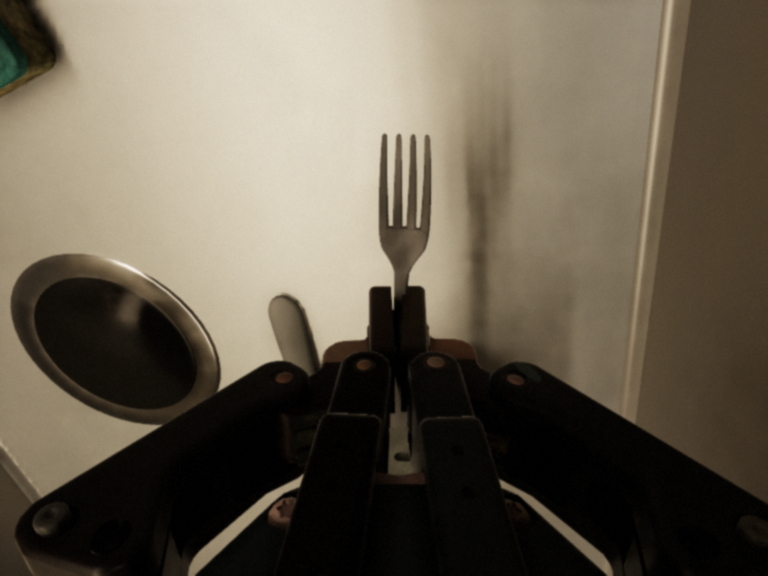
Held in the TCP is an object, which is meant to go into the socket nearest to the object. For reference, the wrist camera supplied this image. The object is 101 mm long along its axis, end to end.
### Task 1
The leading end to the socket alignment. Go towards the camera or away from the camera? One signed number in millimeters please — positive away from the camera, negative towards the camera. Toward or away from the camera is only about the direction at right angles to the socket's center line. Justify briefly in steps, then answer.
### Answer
Leading end at [398, 427], socket at [404, 456]
Gap along the axis ≈ 12.2 mm
Pushed straight in, it lands at [403, 450]
Its miss has a component of 6.3 px away from the camera
Scale that way ≈ 2.17 px/mm
Offset = 6.3 / 2.17 = 2.9 mm
Answer: -2.9

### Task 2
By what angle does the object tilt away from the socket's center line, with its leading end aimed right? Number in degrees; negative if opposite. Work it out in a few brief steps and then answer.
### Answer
Leading end at [398, 427]
50 mm back along its center line: [401, 303]
If it were straight, that would be at [375, 310]
The difference has a component of 27.0 px right
At about 3.26 px/mm, that's 27.0 / 3.26 = 8.3 mm
Its back end leans asin(8.3 / 50) = 10° that way, so its leading end points left
Answer: -10

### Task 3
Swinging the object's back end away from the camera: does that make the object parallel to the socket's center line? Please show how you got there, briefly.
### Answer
Leading end at [398, 427]
50 mm back along its center line: [401, 303]
If it were straight, that would be at [375, 310]
The difference has a component of 3.5 px away from the camera
At about 1.75 px/mm, that's 3.5 / 1.75 = 2.0 mm
Its back end leans asin(2.0 / 50) = 2° that way, so its leading end points towards the camera
Answer: No

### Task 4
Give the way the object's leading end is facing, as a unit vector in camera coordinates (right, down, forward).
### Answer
[0.00, 0.89, 0.46]

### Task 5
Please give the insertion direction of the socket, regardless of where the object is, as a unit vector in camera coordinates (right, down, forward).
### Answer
[0.16, 0.85, 0.50]

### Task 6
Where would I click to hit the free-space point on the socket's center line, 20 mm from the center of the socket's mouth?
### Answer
[396, 416]

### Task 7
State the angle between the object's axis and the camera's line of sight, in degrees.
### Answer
48 deg
